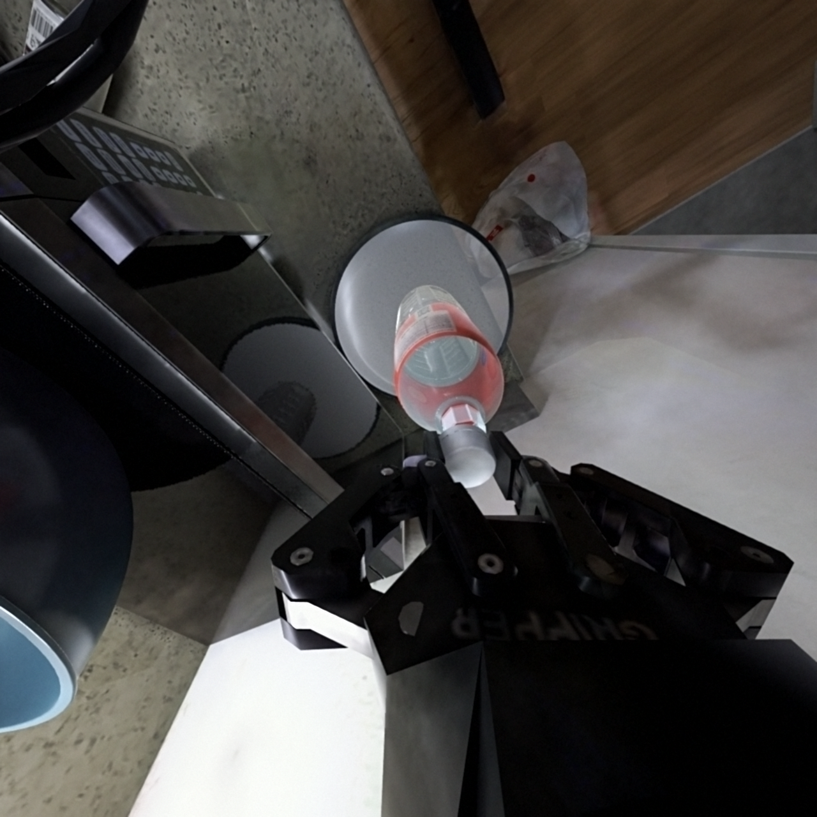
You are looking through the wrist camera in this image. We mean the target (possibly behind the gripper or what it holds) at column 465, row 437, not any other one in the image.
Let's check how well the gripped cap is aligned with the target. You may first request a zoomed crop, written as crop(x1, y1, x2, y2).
crop(400, 410, 500, 510)
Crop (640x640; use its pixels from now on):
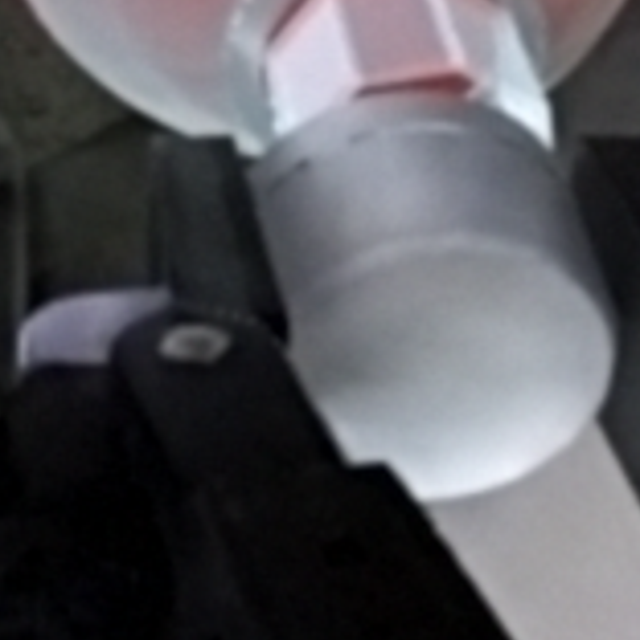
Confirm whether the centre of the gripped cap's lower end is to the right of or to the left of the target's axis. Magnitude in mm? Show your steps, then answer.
Leading end at (396, 225), target at (419, 174)
Gap along the axis ≈ 3.5 mm
Pushed straight on, it lands at (389, 202)
Its miss has a component of 36.3 px to the left
Scale that way ≈ 10.97 px/mm
Offset = 36.3 / 10.97 = 3.3 mm
Answer: 3.3 mm left
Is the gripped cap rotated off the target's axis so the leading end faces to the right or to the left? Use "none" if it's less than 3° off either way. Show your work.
Leading end at (396, 225)
20 mm back along its center line: (438, 382)
If it were straight, that would be at (436, 374)
The difference has a component of 0.2 px to the right
At about 12.32 px/mm, that's 0.2 / 12.32 = 0.0 mm
Its back end leans asin(0.0 / 20) = 0° that way
Answer: none
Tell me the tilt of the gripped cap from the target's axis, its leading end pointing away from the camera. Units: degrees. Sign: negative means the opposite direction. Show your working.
If it were straight, the gripped cap would be seen about 39° from end-on
It's seen about 42° from end-on
Its back end leans 42 - 39 = 3° further from the camera, so its leading end points nearer to the camera
Answer: -3
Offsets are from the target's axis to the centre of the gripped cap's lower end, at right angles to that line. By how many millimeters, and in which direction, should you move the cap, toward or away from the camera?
2.3 mm toward the camera
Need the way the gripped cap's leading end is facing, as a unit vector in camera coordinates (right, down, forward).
[-0.02, -0.54, 0.84]
